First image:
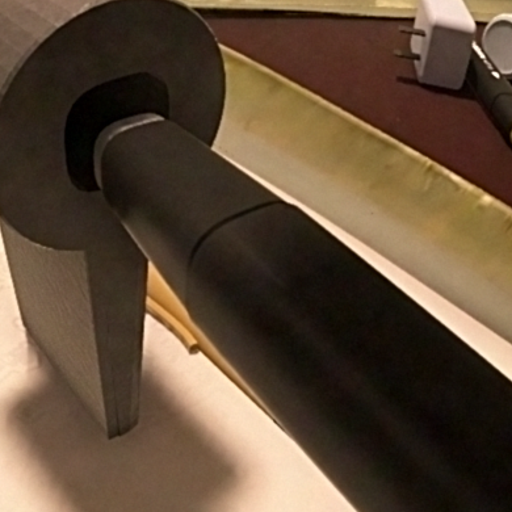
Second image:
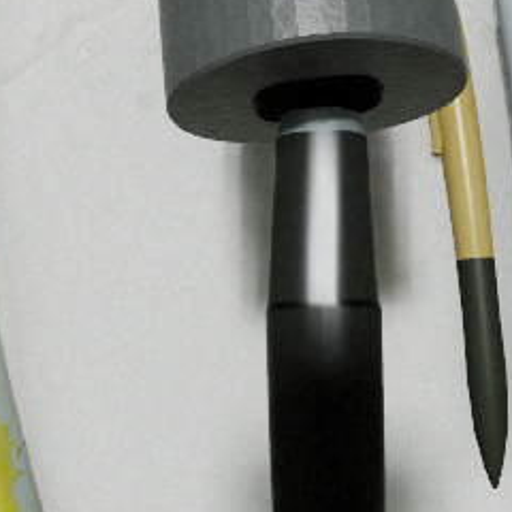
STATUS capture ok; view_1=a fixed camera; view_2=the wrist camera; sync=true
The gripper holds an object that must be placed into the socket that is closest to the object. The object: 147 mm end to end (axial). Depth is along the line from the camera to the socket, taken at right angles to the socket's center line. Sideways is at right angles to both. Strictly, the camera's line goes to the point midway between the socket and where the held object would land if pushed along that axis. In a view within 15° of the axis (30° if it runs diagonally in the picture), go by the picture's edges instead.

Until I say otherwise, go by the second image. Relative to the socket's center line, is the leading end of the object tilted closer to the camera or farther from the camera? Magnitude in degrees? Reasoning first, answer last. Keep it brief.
If it were straight, the object would be seen about 72° from end-on
It's seen about 70° from end-on
Its tail end leans 72 - 70 = 2° closer to the camera, so its leading end points farther from the camera
Final answer: 2 degrees farther
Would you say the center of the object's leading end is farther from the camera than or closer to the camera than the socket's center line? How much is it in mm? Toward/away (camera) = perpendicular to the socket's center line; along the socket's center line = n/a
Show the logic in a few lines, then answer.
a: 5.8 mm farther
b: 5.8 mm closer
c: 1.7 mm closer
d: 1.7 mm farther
The second image: leading end at (321, 119), socket at (318, 100)
The first image: leading end at (129, 151), socket at (119, 133)
Let g be the gap along the axis, d the offset away from the second image's camera, and s the offset to the right in the second image
s ≈ 0.0 mm
In the second image it looks 2.7 mm out along the axis: 0.94 g + 0.34 d = 2.7
In the first image it looks 1.1 mm across the axis (down is positive): 0.66 d - 0.75 s = 1.1
Solving: g = 2.3 mm, d = 1.7 mm
Final answer: d
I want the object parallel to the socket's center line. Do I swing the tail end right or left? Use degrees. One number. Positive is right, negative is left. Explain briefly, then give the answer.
Leading end at (321, 119)
30 mm back along its center line: (326, 343)
If it were straight, that would be at (348, 341)
The difference has a component of 22.5 px left
At about 7.8 px/mm, that's 22.5 / 7.8 = 2.9 mm
Its tail end leans asin(2.9 / 30) = 6° that way, so its leading end points right
Final answer: +6
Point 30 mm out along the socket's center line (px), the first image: (278, 259)
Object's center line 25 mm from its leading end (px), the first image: (242, 261)
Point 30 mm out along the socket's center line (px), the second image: (346, 323)
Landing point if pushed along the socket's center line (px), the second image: (319, 104)
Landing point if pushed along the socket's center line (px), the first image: (119, 143)
